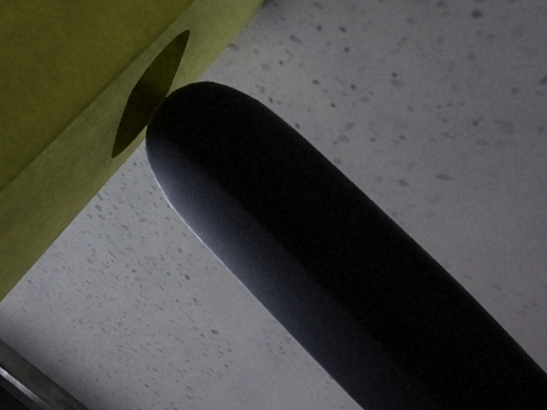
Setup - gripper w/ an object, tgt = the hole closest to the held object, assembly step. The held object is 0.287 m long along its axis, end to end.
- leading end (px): (163,104)
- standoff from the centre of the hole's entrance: 3.1 mm
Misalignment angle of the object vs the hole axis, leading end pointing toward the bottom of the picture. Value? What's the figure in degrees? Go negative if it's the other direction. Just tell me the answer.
-9.2
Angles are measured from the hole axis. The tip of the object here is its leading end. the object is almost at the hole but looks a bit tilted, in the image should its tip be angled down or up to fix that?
its tip should be angled down.
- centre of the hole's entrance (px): (149,96)
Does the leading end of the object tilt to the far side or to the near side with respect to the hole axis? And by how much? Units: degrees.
far side, 11.8°
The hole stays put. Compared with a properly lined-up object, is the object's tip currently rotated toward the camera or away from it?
The tip is rotated 11.8° away from the camera.
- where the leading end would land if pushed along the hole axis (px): (150,96)
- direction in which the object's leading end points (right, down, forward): [-0.68, -0.66, 0.33]
